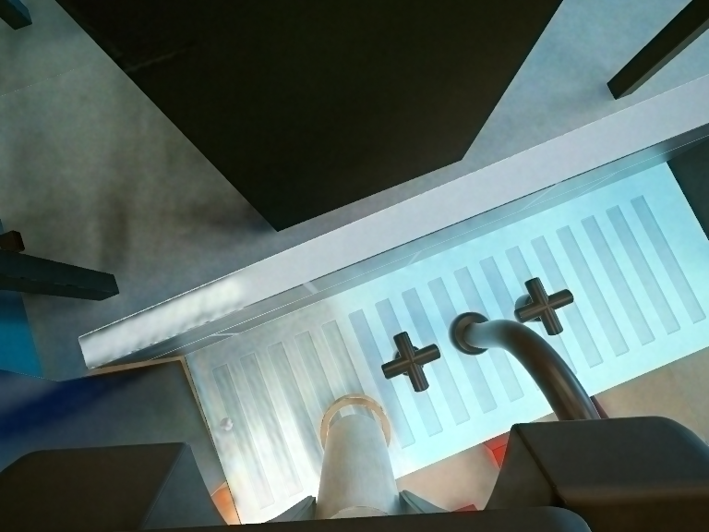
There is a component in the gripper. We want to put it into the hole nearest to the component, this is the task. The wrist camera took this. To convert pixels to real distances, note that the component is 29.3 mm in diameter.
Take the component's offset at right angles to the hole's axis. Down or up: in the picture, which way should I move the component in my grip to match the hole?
down
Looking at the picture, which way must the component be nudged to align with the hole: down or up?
Down
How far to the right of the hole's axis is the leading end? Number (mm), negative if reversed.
-0.1
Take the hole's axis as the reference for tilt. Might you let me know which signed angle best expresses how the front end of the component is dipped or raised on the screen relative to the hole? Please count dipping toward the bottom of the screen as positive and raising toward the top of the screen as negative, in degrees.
-6°
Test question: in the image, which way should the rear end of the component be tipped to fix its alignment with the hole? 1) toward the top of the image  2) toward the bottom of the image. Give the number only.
1
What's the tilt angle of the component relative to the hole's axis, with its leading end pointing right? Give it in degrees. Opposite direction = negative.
-1
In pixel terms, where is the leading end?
(355, 444)
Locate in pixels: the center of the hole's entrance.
(355, 433)
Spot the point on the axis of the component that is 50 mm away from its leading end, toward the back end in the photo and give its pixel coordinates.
(357, 493)
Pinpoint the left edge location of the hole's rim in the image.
(327, 433)
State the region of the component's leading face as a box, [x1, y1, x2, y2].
[325, 413, 385, 474]
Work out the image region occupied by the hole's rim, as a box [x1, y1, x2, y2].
[327, 404, 383, 463]
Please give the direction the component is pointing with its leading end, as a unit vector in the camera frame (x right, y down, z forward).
[-0.01, 0.05, 1.00]
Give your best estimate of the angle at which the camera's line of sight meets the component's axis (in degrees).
20°
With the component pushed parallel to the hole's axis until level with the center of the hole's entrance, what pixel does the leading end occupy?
(355, 427)
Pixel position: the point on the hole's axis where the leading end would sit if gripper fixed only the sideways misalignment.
(355, 451)
